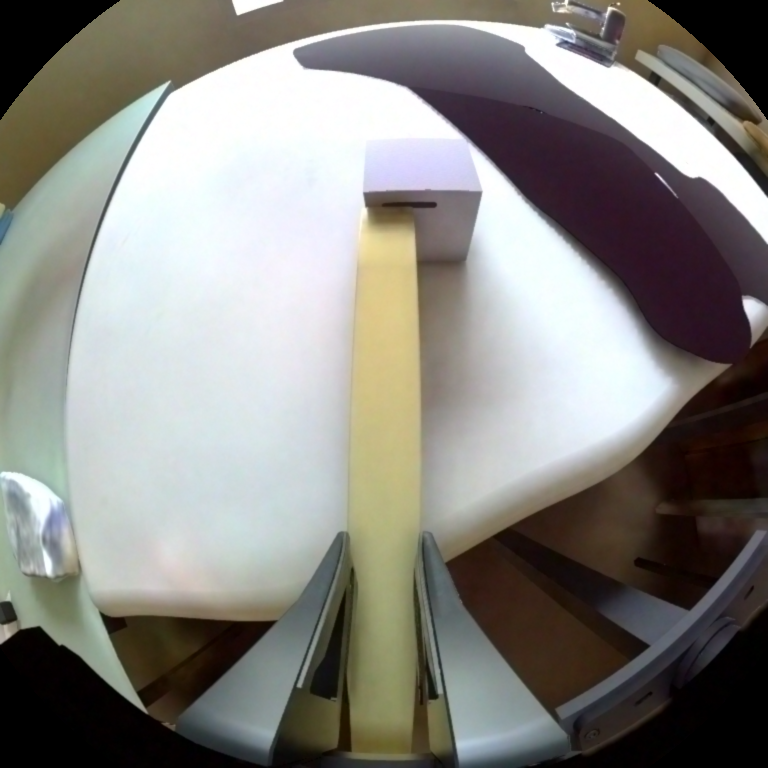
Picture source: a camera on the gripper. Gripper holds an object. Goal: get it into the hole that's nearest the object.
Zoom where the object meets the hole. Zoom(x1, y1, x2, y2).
zoom(280, 130, 490, 340)
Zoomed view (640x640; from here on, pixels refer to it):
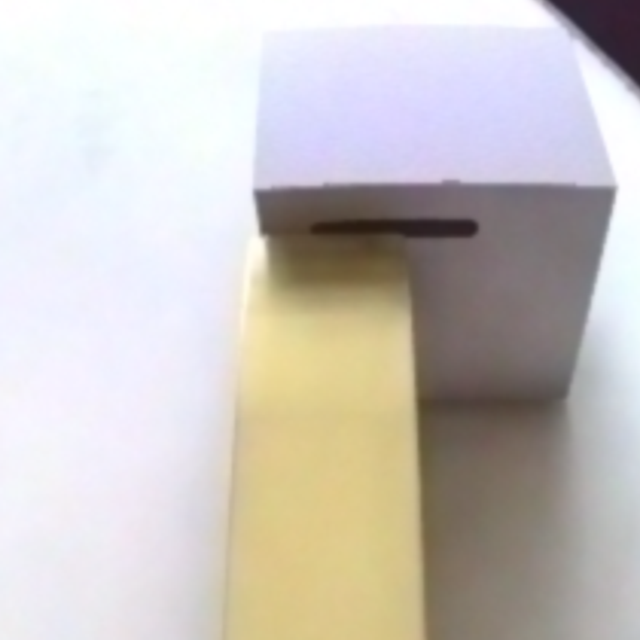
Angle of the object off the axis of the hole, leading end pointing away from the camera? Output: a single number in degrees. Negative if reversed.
+0.2
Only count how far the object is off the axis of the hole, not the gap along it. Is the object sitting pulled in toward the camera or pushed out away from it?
Pushed out away from the camera, 2 mm.
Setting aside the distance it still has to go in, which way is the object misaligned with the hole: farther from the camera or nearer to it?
Farther
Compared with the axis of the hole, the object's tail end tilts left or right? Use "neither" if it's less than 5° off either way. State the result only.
neither
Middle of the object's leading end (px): (326, 240)
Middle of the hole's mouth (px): (394, 228)
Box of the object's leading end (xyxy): [247, 233, 405, 248]
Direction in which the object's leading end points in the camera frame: [0.01, -0.96, 0.27]
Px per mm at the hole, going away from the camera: 4.3
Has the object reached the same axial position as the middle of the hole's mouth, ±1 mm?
Yes
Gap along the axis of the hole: 1 mm
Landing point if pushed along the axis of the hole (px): (326, 237)
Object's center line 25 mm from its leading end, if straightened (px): (328, 351)
